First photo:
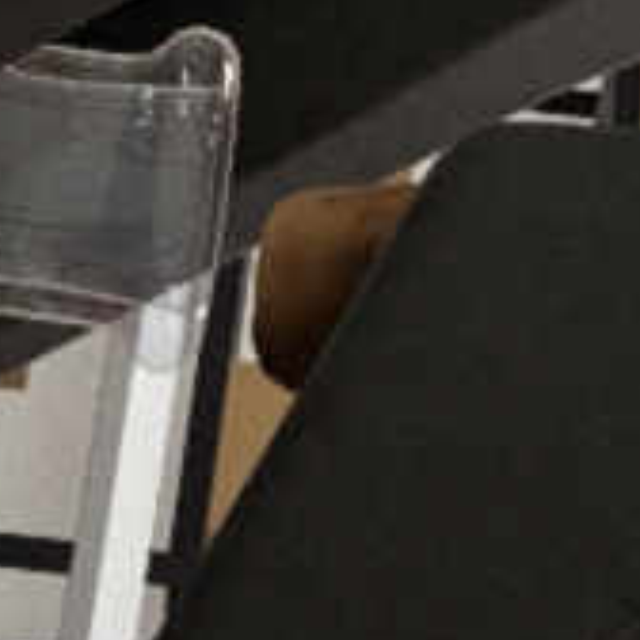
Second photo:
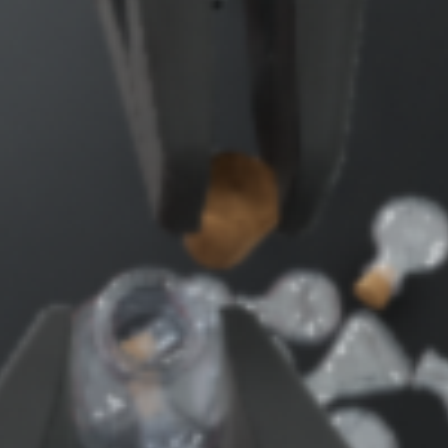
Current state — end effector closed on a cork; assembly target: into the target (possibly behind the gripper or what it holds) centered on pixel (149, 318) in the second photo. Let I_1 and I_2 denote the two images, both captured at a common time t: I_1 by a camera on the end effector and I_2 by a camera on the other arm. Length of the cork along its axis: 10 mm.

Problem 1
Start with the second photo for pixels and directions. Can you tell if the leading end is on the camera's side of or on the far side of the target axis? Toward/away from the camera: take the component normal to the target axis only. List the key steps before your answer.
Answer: The second photo: leading end at (212,246), target at (149,318)
The first photo: leading end at (264,284), target at (213,204)
Let g be the gap along the axis, d the offset away from the second photo's camera, and s the offset to the right in the second photo
s ≈ 5.0 mm
In the second photo it looks 6.3 mm out along the axis: 0.35 g + 0.93 d - 0.07 s = 6.3
In the first photo it looks 1.7 mm out along the axis: 1.0 g - 0.02 d - 0.03 s = 1.7
Solving: g = 2.0 mm, d = 6.4 mm
Answer: far side

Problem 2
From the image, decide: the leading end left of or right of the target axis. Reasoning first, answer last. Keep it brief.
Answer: Leading end at (212,246), target at (149,318)
Gap along the axis ≈ 2.0 mm
Pushed straight in, it lands at (211,256)
Its miss has a component of 56.4 px right
Scale that way ≈ 11.19 px/mm
Offset = 56.4 / 11.19 = 5.0 mm
Answer: right

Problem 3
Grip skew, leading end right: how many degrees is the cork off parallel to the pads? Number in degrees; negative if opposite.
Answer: -10

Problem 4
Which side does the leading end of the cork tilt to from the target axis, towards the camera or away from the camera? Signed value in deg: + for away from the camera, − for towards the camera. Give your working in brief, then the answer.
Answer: Leading end at (212,246)
10 mm back along its center line: (244,184)
If it were straight, that would be at (219,195)
The difference has a component of 15.3 px away from the camera
At about 10.89 px/mm, that's 15.3 / 10.89 = 1.4 mm
Its back end leans asin(1.4 / 10) = 8° that way, so its leading end points towards the camera
Answer: -8
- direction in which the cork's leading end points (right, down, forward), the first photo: [-0.97, -0.06, 0.22]
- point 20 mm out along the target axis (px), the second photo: (151,218)
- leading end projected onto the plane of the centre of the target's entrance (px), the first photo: (193,276)
